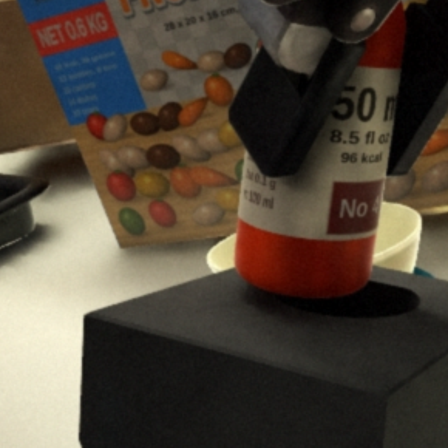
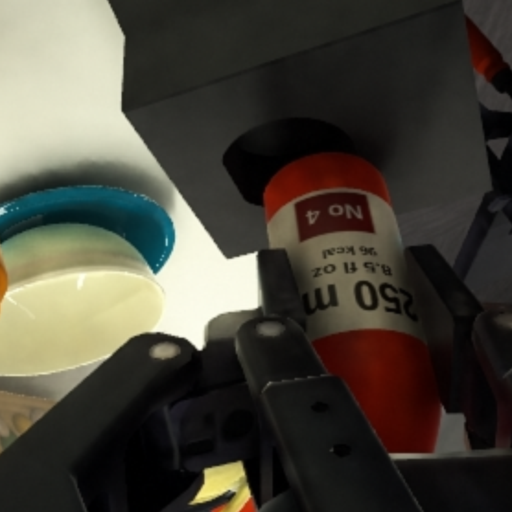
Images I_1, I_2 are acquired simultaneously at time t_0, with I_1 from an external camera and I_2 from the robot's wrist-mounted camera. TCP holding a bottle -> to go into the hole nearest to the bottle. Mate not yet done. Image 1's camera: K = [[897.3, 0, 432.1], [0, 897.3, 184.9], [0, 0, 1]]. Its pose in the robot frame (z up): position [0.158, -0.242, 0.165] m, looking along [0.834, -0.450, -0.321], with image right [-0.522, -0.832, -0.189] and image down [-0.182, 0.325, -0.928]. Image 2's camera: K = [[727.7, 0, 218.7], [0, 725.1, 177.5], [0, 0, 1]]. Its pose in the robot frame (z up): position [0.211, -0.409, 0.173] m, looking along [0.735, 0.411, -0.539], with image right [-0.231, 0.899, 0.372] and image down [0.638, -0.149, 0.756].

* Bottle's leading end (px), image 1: (301, 279)
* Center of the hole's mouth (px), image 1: (347, 294)
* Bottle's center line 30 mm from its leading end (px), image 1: (316, 157)
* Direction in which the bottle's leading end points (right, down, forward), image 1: [-0.14, 0.97, 0.19]
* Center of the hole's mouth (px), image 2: (288, 166)
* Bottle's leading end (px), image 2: (322, 189)
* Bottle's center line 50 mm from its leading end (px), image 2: (354, 356)
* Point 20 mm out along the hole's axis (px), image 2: (297, 227)
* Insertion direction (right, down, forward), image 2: [-0.05, -0.76, 0.65]
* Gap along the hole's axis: 3.1 mm
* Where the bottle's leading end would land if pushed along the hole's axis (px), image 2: (320, 180)
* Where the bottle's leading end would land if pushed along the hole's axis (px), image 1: (300, 292)

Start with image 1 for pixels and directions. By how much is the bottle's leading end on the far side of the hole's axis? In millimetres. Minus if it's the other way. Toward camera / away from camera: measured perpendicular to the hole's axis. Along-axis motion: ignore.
-0.7

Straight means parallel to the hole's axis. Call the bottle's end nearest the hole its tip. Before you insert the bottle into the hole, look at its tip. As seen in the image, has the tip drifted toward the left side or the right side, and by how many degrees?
The left side, 2 degrees

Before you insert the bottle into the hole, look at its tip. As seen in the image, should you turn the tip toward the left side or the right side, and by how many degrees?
The right side, 2 degrees

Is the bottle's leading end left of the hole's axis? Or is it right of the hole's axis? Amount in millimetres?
Left, 11.2 mm

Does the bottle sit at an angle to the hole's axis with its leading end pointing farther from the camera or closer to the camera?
Farther

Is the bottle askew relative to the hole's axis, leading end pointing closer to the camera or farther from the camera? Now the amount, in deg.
Farther, 2 degrees

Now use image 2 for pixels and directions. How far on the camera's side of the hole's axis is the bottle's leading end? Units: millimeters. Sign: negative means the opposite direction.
-8.3
